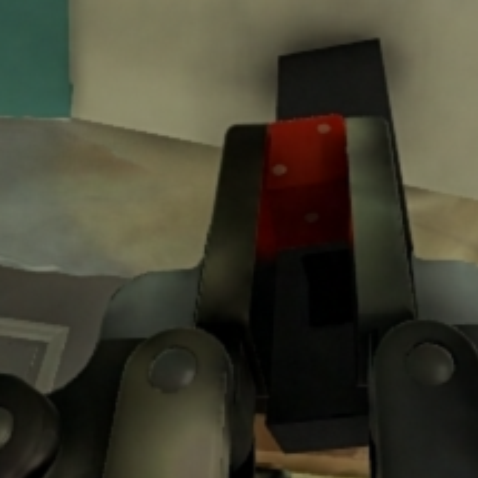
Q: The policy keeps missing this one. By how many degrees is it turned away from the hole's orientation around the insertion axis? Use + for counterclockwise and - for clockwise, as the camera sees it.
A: 7°

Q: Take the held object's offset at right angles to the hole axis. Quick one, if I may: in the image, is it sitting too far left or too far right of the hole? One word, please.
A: left

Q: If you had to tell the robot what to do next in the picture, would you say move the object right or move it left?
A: I'd say move it right.

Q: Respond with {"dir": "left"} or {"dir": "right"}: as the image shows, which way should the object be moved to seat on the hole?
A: {"dir": "right"}

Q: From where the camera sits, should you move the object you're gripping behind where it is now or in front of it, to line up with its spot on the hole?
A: In front

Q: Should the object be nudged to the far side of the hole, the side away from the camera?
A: No

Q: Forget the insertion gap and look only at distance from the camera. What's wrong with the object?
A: Too far from the camera.

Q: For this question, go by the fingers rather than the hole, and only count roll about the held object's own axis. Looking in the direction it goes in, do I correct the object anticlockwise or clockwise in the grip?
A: clockwise

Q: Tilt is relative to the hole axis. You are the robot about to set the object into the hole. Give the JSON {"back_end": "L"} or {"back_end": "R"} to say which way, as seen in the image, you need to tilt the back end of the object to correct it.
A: {"back_end": "L"}
